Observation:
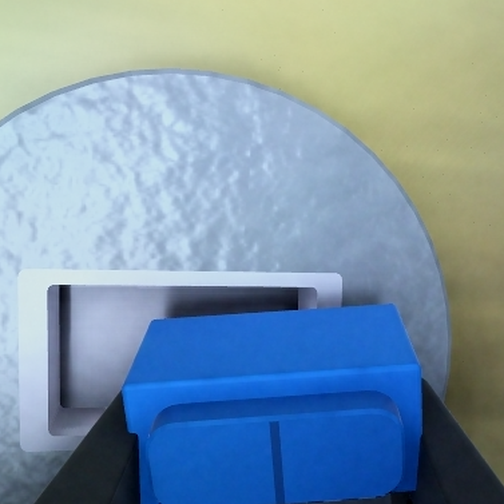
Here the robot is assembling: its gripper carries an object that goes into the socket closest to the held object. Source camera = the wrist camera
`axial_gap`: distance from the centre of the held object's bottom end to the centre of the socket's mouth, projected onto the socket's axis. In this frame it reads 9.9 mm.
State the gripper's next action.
Swing the object's rear end 9.4° to the right and 11.7° toward the top of the picture, pivoting on its leading end. Turn it 6.6° clockwise, as seen from its rear end. Shift the object 11.3 mm to the left. Then push it straight in.

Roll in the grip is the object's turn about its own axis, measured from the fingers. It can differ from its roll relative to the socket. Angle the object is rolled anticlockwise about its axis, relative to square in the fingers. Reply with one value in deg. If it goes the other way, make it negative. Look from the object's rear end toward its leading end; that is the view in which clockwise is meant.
5.4
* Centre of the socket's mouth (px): [186, 359]
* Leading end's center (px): [278, 366]
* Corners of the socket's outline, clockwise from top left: [47, 284], [317, 287], [312, 427], [48, 436]
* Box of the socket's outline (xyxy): [47, 284, 317, 436]
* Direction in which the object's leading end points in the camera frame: [-0.07, -0.33, 0.94]
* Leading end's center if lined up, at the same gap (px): [190, 375]
